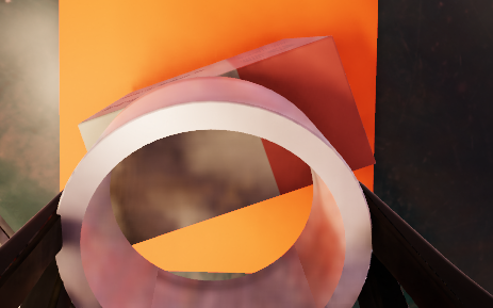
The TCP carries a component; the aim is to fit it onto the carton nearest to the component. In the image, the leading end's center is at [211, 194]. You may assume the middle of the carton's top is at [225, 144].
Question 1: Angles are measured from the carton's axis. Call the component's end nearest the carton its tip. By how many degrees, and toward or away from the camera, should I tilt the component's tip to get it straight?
8 degrees, away from the camera.
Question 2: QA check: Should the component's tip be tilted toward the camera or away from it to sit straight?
The tip should be tilted 8° away from the camera.
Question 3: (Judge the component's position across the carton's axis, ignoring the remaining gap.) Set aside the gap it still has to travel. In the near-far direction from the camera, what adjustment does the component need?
Move it nearer the camera.
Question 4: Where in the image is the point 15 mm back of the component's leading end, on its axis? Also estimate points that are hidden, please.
[211, 227]
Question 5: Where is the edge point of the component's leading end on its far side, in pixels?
[218, 297]
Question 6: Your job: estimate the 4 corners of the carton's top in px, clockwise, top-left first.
[75, 123], [334, 33], [378, 164], [121, 250]
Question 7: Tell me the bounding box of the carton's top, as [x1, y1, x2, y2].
[75, 33, 378, 250]
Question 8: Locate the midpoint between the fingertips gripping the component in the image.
[211, 198]
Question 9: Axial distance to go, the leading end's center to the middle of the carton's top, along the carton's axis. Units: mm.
8.9 mm
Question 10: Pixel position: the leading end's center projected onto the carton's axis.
[227, 153]
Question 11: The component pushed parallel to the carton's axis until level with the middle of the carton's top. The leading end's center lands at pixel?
[211, 182]
